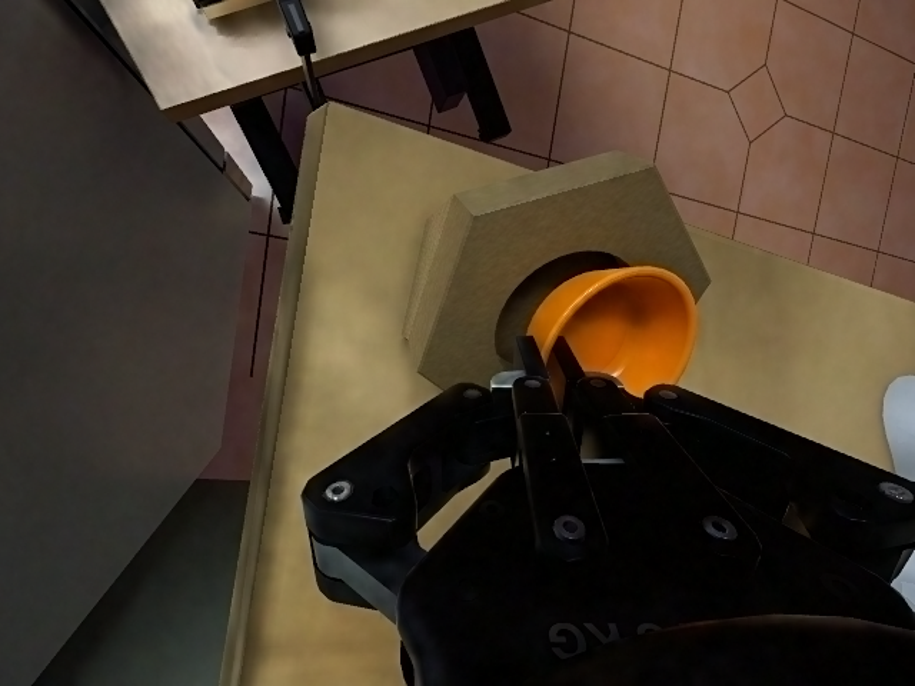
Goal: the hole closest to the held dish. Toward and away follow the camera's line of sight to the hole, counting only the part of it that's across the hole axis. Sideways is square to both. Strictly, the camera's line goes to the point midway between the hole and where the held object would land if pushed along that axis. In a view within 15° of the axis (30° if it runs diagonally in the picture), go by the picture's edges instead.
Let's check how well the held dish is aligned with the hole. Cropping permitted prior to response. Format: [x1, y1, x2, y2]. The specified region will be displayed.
[400, 190, 710, 500]
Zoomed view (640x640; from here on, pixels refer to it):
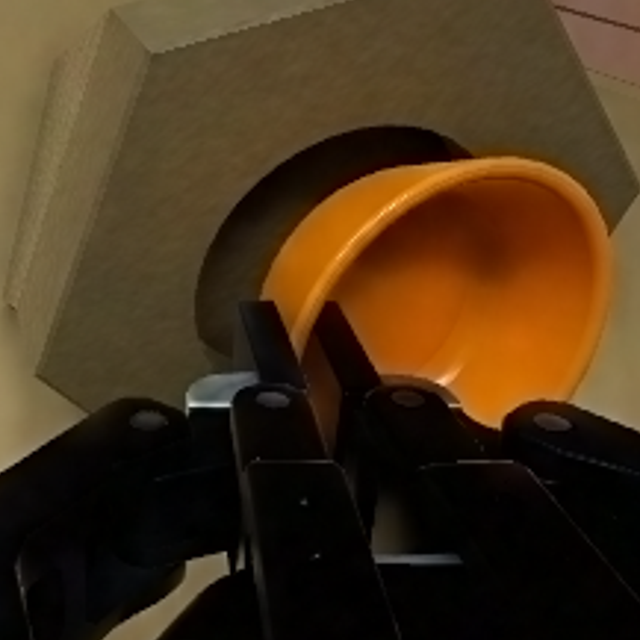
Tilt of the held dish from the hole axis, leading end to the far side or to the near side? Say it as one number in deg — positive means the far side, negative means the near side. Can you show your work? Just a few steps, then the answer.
If it were straight, the held dish would be seen about 45° from end-on
It's seen about 44° from end-on
Its tail end leans 45 - 44 = 1° to the near side, so its leading end points to the far side
Answer: 1
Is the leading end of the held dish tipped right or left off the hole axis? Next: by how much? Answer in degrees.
10° left
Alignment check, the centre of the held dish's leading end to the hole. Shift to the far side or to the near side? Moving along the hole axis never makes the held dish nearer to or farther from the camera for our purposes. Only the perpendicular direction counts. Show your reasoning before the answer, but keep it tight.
Leading end at (372, 299), hole at (349, 280)
Gap along the axis ≈ 6.2 mm
Pushed straight in, it lands at (359, 284)
Its miss has a component of 9.7 px to the far side
Scale that way ≈ 3.26 px/mm
Offset = 9.7 / 3.26 = 3.0 mm
Answer: near side
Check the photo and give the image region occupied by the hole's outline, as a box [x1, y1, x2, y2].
[194, 125, 497, 406]
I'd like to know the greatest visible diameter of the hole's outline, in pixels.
336
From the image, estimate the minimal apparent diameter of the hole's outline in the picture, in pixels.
242
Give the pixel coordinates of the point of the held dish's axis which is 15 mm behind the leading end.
(415, 327)
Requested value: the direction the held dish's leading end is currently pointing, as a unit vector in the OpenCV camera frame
[-0.35, -0.41, 0.84]
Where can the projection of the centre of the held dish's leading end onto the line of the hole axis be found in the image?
(362, 294)
